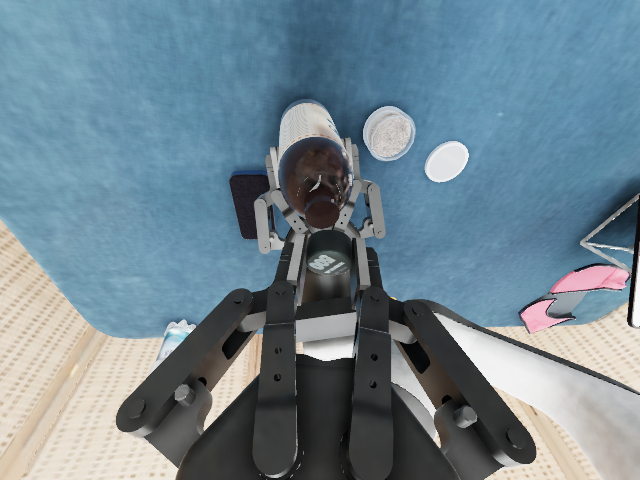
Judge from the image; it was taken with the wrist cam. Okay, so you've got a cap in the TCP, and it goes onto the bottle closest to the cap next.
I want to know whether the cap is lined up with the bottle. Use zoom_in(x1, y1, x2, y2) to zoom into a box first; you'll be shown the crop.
zoom_in(250, 170, 370, 290)
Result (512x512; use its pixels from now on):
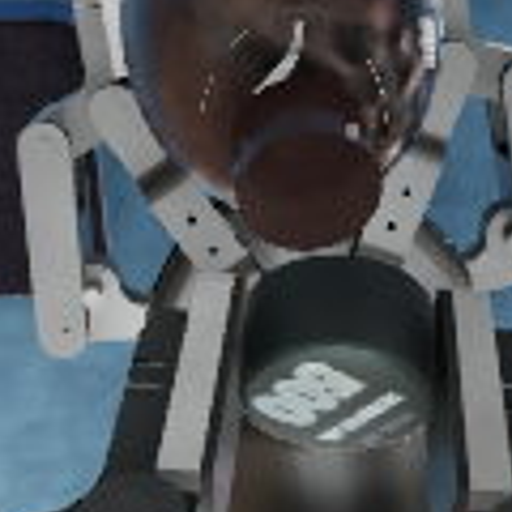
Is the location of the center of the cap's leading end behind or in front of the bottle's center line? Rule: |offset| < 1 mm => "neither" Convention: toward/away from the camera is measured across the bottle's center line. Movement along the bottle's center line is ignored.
Behind
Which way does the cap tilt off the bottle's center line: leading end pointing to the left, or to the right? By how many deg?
11 degrees right
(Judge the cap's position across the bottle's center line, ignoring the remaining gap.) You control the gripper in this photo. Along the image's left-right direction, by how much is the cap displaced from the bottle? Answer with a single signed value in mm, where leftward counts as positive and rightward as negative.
-1.2 mm
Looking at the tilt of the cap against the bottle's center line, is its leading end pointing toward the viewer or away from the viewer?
Toward
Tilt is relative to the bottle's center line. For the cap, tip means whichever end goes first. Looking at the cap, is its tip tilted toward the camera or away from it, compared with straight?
toward
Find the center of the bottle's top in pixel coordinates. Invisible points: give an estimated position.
[309, 194]
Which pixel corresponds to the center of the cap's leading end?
[339, 313]
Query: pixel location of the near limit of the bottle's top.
[297, 132]
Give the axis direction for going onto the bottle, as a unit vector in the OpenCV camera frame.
[-0.10, -0.66, 0.75]
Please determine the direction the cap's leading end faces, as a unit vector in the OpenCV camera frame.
[0.06, -0.80, 0.60]
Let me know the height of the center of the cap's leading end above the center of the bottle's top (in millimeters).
24.7
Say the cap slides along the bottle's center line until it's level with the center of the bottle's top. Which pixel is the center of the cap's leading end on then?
[320, 213]
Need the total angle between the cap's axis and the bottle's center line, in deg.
15
